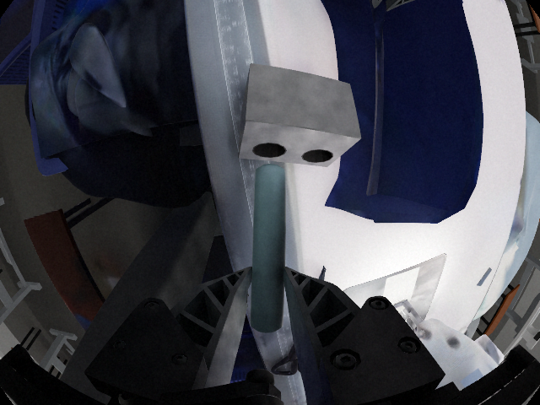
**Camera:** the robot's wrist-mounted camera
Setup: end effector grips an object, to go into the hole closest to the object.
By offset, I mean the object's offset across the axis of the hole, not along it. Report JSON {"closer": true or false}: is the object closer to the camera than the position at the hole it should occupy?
{"closer": true}
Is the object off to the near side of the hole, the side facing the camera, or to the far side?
near
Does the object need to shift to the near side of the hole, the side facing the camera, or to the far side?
far
